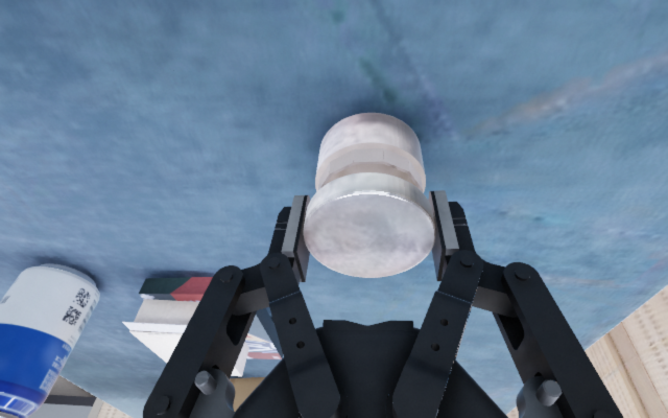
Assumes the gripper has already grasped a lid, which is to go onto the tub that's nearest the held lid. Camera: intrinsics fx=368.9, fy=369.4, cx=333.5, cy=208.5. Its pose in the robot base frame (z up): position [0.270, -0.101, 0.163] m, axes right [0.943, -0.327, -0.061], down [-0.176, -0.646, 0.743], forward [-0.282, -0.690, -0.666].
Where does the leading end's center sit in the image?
(368, 220)
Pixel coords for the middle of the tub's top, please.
(369, 200)
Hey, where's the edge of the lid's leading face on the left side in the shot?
(306, 219)
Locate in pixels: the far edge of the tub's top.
(369, 233)
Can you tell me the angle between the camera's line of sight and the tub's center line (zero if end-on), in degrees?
47
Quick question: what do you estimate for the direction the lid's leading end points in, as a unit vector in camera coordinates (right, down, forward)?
[0.07, -0.70, 0.71]
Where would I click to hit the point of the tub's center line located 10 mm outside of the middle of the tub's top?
(369, 215)
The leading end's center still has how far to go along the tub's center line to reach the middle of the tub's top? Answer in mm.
14.6 mm
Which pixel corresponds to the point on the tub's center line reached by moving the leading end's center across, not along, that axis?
(369, 223)
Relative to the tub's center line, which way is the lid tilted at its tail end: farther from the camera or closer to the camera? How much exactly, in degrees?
3 degrees closer
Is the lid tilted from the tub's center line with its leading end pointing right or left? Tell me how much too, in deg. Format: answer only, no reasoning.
0 degrees
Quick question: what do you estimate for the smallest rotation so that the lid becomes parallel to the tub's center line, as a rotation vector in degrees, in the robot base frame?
[3, -1, 0]
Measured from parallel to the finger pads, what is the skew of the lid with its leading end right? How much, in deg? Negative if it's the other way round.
0
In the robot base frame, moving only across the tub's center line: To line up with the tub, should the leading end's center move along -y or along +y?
-y
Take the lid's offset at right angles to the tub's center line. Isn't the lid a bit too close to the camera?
Yes
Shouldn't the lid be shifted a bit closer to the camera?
No
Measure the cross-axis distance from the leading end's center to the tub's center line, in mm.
2.5
